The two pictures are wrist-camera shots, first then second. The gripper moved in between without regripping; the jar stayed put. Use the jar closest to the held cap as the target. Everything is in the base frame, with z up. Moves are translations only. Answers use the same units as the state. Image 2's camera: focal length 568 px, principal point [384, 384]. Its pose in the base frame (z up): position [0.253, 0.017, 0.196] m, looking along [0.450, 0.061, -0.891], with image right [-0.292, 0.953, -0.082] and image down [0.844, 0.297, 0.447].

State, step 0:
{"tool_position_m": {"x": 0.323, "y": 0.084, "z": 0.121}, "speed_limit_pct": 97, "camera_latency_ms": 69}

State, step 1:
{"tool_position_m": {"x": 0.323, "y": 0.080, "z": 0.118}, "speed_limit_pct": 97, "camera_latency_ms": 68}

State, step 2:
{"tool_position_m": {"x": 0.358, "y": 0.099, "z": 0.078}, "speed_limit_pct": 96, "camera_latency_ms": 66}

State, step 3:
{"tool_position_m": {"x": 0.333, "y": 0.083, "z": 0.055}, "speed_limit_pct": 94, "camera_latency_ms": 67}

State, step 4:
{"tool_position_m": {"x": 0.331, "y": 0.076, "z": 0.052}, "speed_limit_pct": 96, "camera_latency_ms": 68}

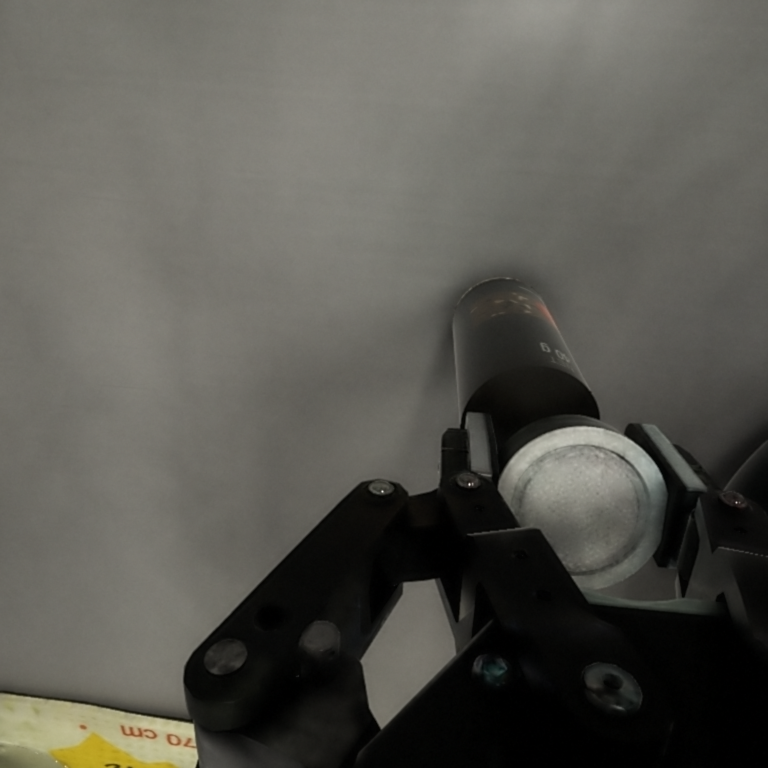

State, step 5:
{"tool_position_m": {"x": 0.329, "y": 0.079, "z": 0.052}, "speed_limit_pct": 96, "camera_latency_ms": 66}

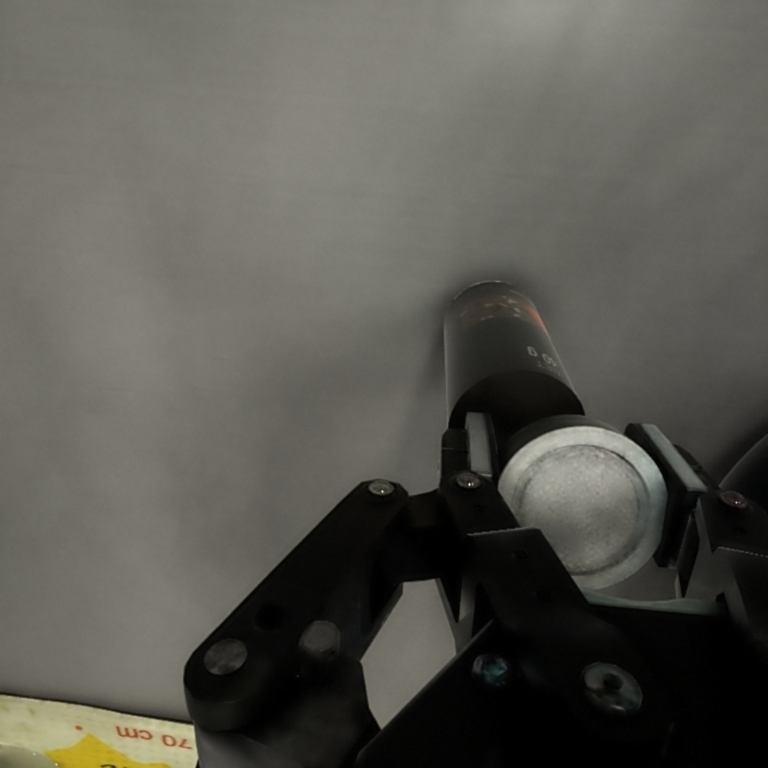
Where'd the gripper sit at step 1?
{"x": 0.323, "y": 0.080, "z": 0.118}

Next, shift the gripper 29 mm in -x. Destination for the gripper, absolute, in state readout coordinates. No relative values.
{"x": 0.300, "y": 0.079, "z": 0.052}
